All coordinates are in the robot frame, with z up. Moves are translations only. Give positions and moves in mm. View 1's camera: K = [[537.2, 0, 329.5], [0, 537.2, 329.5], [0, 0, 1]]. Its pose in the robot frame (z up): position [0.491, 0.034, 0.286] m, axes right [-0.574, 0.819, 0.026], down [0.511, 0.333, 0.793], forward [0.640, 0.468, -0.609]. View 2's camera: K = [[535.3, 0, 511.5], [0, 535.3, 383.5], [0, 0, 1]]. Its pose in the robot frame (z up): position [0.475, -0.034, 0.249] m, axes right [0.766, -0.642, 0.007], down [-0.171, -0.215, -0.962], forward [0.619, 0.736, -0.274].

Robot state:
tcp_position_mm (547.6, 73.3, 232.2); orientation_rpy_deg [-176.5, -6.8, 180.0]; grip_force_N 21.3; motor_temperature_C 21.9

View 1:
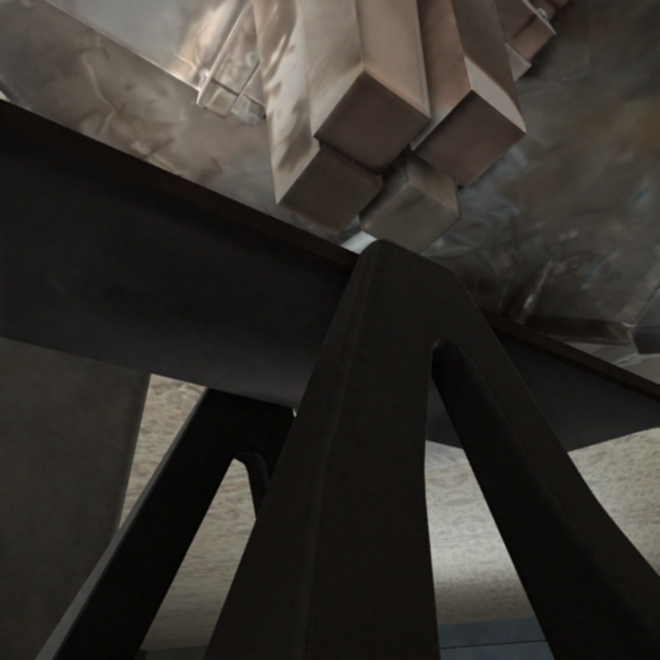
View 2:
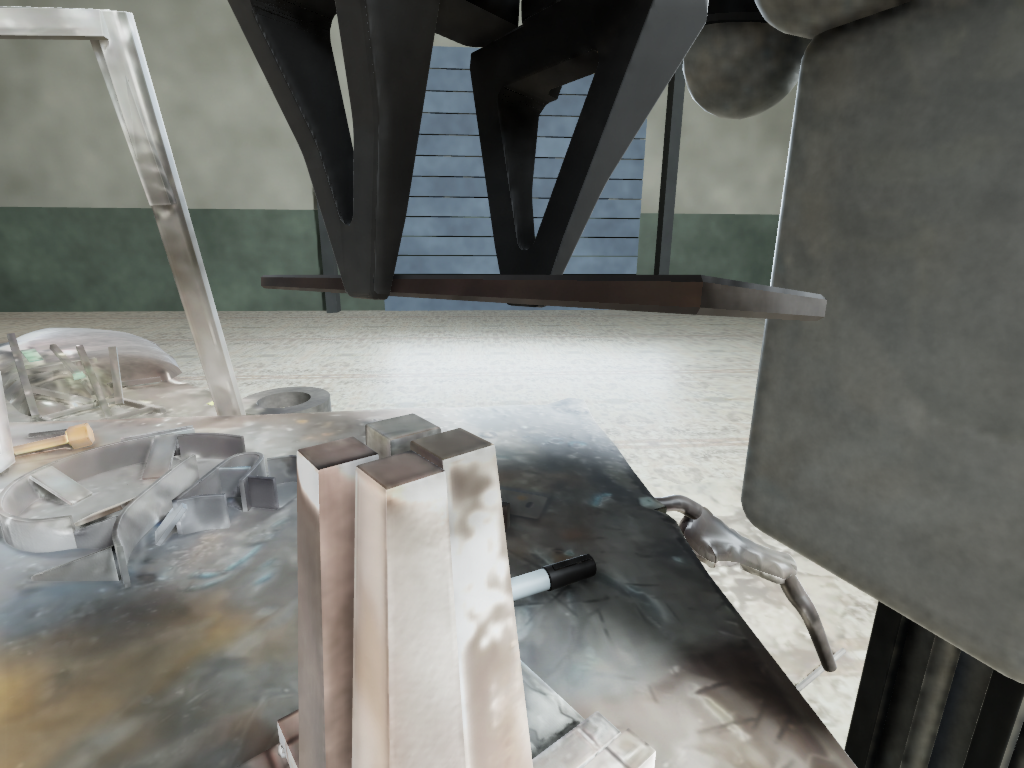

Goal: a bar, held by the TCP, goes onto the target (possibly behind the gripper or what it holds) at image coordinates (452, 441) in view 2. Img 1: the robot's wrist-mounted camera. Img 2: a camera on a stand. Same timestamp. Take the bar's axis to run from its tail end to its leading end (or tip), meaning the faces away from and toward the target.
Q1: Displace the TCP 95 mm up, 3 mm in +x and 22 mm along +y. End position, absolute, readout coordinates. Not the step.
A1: (550.6, 95.3, 327.2)
